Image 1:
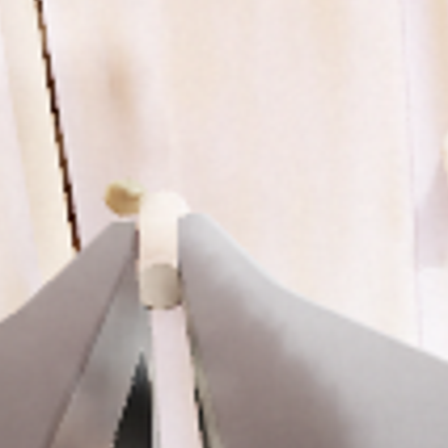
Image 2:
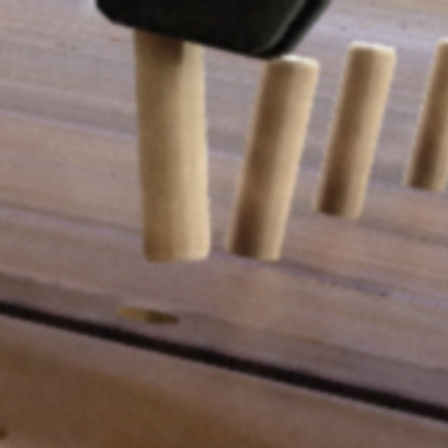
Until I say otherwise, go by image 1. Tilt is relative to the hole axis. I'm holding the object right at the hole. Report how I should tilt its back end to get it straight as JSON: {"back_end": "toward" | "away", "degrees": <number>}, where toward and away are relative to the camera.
{"back_end": "away", "degrees": 16}
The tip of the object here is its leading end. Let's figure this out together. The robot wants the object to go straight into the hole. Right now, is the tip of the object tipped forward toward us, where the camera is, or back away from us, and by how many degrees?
Back away from us, 16 degrees.
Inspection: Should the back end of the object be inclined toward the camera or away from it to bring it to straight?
The back end should be inclined 16° away from the camera.
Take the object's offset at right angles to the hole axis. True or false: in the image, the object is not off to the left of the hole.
True
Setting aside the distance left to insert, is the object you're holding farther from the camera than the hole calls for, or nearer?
Nearer
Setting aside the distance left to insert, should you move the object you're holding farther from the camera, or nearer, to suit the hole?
Farther
